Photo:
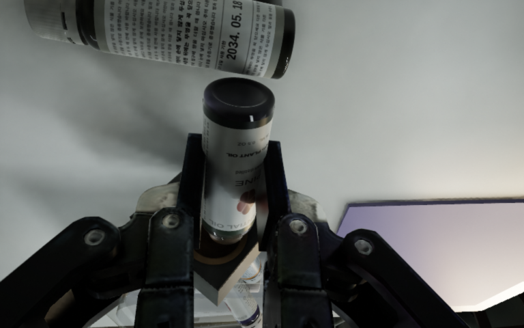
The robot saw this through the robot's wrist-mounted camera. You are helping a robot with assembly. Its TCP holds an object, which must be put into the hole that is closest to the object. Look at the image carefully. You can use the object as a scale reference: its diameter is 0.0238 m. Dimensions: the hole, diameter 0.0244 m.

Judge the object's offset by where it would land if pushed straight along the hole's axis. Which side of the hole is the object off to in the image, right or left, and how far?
Right, 5.0 mm
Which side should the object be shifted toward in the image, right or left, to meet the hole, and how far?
Left, 5.0 mm
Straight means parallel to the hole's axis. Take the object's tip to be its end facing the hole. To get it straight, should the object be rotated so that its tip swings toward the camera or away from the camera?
Away from the camera
